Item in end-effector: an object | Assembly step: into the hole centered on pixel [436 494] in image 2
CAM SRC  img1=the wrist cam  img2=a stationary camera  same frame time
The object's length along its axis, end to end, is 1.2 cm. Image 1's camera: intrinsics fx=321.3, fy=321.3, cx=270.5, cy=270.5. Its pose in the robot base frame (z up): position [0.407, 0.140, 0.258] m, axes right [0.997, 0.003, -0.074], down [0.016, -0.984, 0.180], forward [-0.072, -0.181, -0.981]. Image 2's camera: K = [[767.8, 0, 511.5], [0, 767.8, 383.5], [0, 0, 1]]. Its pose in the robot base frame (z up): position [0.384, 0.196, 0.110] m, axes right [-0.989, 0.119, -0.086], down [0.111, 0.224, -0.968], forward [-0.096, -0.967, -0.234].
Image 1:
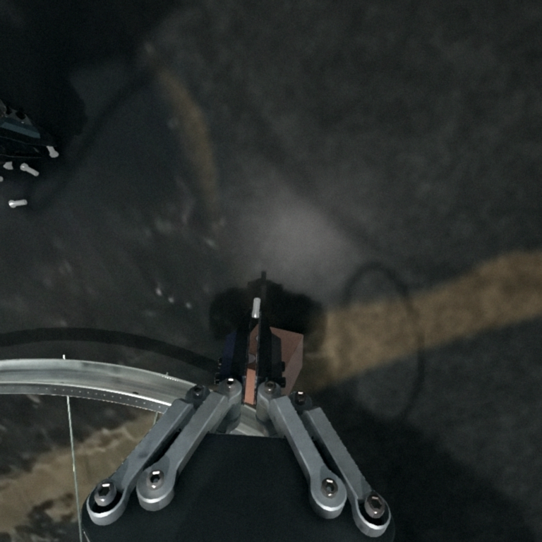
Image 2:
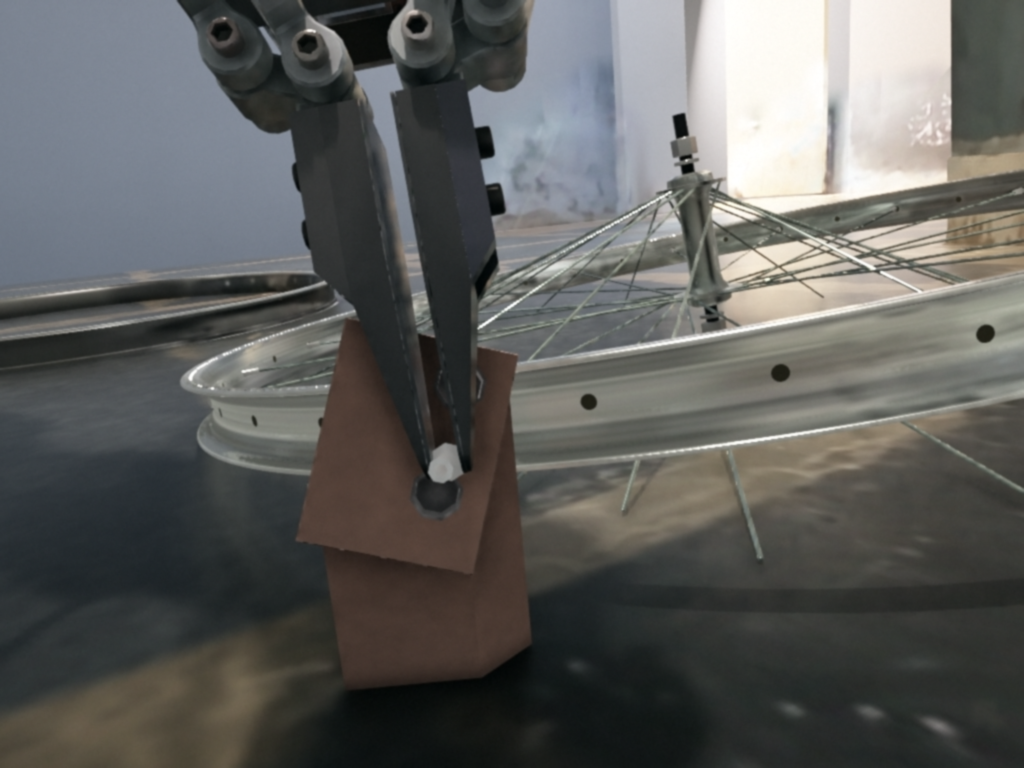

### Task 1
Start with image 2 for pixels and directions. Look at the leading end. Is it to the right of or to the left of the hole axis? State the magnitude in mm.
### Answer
Right, 2.2 mm
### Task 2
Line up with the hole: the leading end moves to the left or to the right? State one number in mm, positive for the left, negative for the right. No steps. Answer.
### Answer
2.2
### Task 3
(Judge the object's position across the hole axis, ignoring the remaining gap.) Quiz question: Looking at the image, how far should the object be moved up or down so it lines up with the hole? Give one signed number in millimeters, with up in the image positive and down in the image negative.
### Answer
-7.6 mm
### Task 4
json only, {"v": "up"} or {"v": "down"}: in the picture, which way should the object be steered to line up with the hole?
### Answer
{"v": "down"}
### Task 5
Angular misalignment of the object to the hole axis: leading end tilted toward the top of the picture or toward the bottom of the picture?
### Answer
Up
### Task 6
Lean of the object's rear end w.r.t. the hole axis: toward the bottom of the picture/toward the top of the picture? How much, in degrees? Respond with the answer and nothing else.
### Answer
Down, 3 deg
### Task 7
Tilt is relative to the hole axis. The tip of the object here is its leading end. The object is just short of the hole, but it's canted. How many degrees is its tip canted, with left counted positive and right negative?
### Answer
-7°
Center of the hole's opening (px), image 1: (262, 338)
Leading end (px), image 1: (255, 316)
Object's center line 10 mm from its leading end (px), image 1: (256, 302)
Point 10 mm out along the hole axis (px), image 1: (262, 325)
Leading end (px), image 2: (449, 460)
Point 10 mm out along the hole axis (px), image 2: (436, 499)
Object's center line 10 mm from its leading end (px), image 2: (442, 468)
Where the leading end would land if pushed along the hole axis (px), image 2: (448, 454)
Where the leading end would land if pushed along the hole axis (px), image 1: (256, 344)
